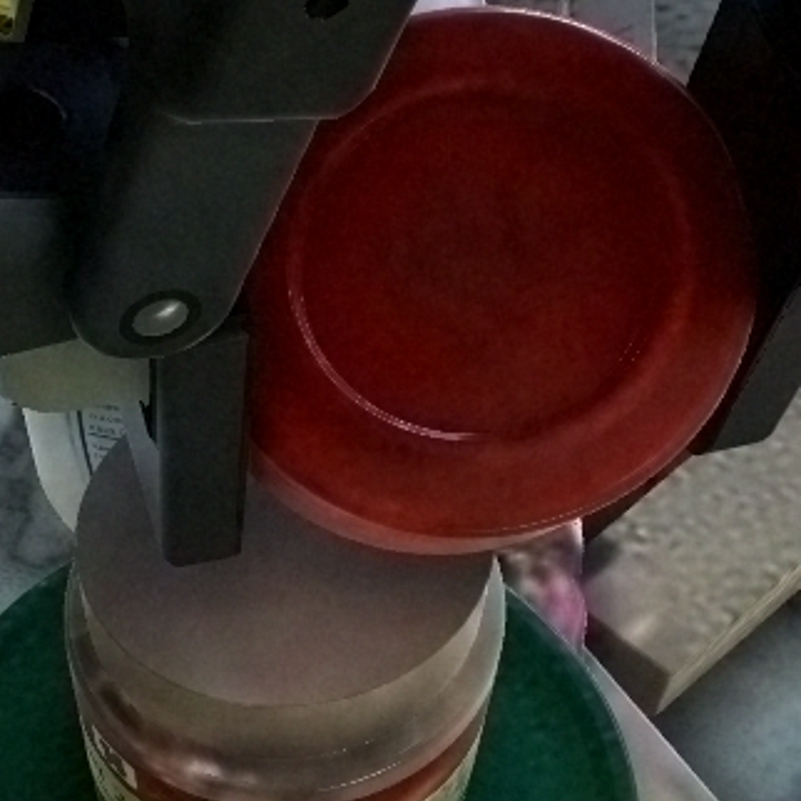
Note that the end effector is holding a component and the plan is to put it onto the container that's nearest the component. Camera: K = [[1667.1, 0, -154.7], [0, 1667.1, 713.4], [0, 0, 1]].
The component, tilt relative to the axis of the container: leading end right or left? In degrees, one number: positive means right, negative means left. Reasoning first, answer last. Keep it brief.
Leading end at (439, 311)
10 mm back along its center line: (465, 274)
If it were straight, that would be at (450, 230)
The difference has a component of 18.4 px right
At about 12.76 px/mm, that's 18.4 / 12.76 = 1.4 mm
Its top leans asin(1.4 / 10) = 8° that way, so its leading end points left
Answer: -8
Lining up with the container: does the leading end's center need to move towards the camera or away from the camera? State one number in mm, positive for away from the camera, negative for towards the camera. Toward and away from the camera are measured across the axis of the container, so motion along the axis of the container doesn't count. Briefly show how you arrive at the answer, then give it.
Leading end at (439, 311), container at (279, 528)
Gap along the axis ≈ 17.9 mm
Pushed straight on, it lands at (422, 435)
Its miss has a component of 97.7 px away from the camera
Scale that way ≈ 8.44 px/mm
Offset = 97.7 / 8.44 = 11.6 mm
Answer: -11.6
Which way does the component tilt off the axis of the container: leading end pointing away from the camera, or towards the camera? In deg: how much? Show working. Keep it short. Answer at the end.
Leading end at (439, 311)
10 mm back along its center line: (465, 274)
If it were straight, that would be at (450, 230)
The difference has a component of 35.9 px towards the camera
At about 9.15 px/mm, that's 35.9 / 9.15 = 3.9 mm
Its top leans asin(3.9 / 10) = 23° that way, so its leading end points away from the camera
Answer: away, 23°
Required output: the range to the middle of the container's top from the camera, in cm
16.8 cm
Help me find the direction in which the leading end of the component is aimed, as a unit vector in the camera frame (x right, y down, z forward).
[0.13, 0.07, 0.99]
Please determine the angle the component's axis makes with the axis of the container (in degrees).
25°
